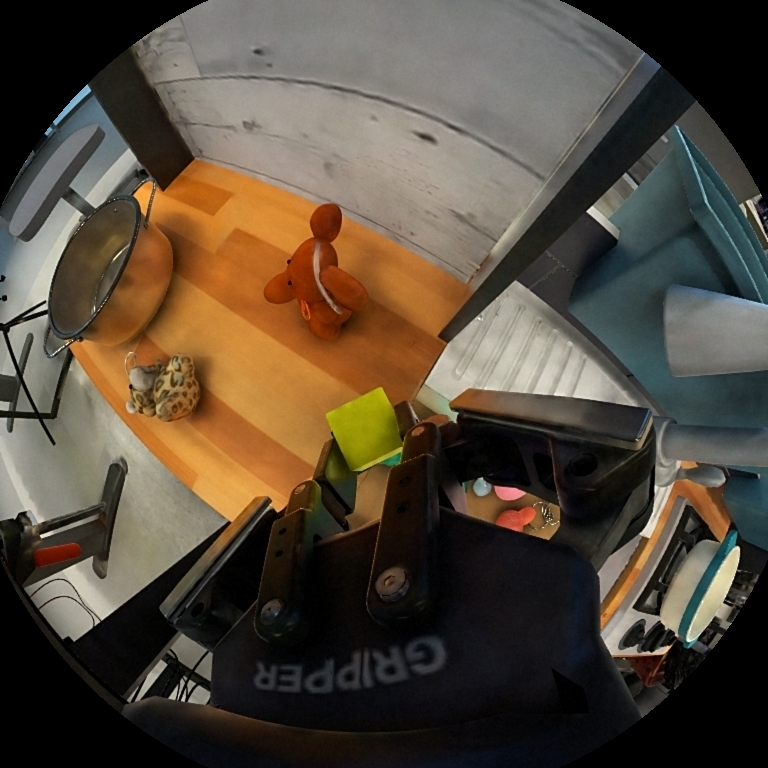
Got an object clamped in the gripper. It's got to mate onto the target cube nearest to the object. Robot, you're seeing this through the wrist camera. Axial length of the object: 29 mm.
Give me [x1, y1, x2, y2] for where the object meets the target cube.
[290, 350, 460, 520]
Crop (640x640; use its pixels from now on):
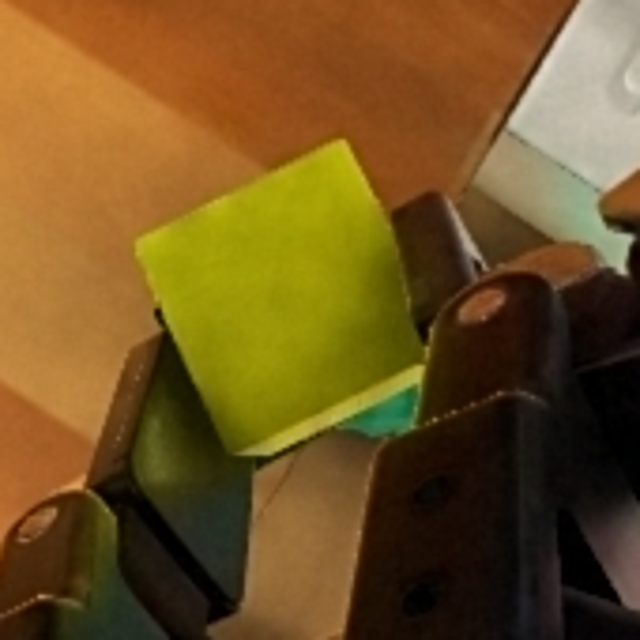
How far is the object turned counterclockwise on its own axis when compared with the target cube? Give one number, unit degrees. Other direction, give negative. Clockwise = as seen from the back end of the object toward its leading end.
-4
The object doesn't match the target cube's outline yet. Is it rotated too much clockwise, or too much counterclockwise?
It's rotated too much clockwise.
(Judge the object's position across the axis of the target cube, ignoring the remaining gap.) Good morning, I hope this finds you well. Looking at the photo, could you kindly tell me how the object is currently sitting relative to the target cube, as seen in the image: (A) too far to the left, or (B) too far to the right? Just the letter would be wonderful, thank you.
B
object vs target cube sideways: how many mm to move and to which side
5 mm, left
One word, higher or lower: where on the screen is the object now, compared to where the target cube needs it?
higher
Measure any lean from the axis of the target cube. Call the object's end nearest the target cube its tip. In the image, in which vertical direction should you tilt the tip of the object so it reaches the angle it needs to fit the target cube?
Up
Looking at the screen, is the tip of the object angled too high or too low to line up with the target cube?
Too low
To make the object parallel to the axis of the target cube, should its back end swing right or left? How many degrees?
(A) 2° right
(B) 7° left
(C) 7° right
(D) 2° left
C
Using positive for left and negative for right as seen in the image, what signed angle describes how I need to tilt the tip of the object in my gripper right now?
7°
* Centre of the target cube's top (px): (282, 347)
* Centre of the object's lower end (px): (314, 323)
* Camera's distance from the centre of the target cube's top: 16.5 cm
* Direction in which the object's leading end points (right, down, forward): [0.08, 0.29, 0.95]
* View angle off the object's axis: 9°
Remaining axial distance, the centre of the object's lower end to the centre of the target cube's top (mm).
Can't tell exactly when looking along the axis: probably 0 to 12 mm. A look from the side would settle it.
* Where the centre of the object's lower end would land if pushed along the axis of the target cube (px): (313, 319)
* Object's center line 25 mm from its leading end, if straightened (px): (317, 340)
